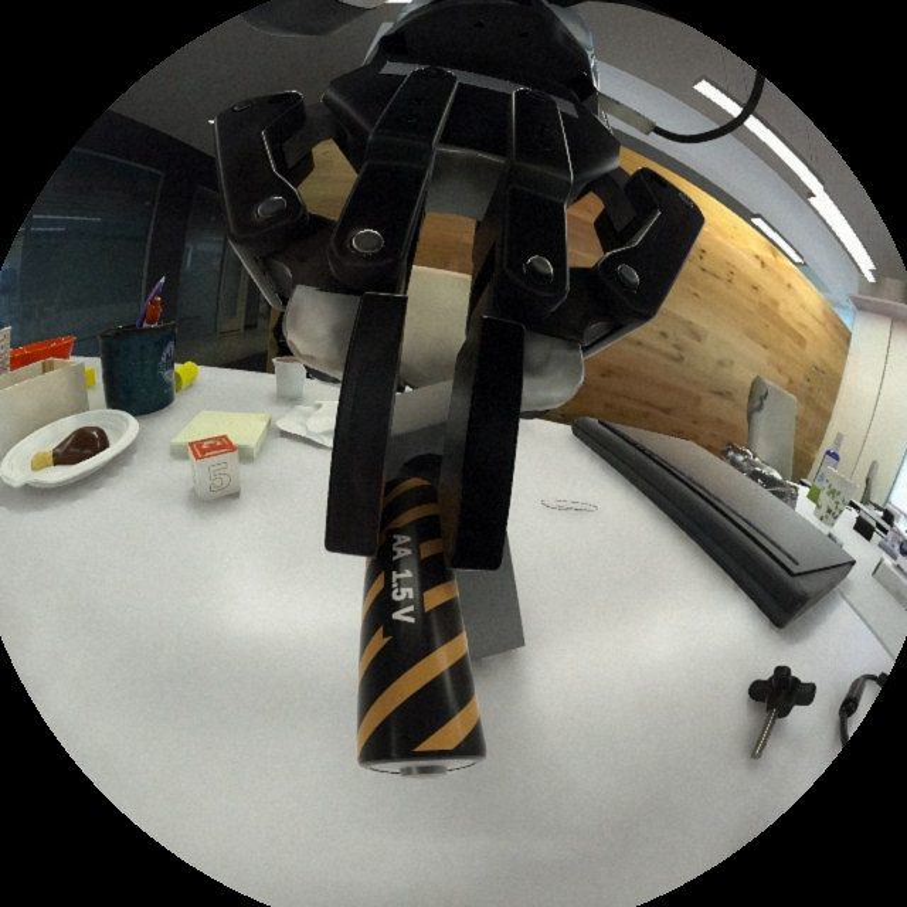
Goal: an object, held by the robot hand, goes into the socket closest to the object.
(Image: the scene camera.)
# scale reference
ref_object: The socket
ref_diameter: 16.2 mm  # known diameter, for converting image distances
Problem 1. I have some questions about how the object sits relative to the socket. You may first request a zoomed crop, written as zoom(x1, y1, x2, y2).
zoom(170, 340, 680, 850)
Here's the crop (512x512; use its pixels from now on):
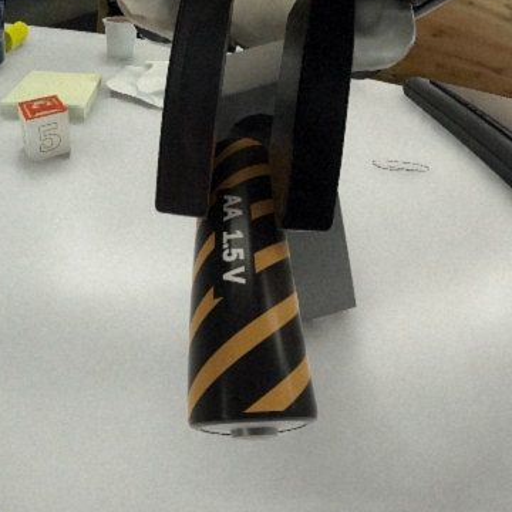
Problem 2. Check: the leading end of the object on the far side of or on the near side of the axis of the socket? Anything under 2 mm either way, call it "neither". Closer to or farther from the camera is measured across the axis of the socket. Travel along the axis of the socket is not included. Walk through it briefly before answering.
Leading end at (238, 164), socket at (259, 144)
Gap along the axis ≈ 13.5 mm
Pushed straight in, it lands at (236, 133)
Its miss has a component of 13.2 px to the near side
Scale that way ≈ 3.66 px/mm
Offset = 13.2 / 3.66 = 3.6 mm
So: near side
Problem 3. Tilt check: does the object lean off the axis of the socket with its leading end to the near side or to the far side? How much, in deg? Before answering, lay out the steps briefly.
If it were straight, the object would be seen about 33° from end-on
It's seen about 38° from end-on
Its tail end leans 38 - 33 = 5° to the far side, so its leading end points to the near side
So: near side, 5°
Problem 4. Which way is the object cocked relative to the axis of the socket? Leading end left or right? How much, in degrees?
right, 2°
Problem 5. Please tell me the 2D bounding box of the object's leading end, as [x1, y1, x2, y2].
[203, 134, 273, 191]
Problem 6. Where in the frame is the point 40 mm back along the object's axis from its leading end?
(248, 362)
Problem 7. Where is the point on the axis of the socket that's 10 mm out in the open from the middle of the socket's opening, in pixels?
(263, 167)
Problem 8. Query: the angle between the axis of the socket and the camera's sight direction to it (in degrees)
30°
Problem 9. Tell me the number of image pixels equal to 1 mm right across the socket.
4.1
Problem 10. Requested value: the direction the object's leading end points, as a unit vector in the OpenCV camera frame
[-0.12, -0.48, 0.87]
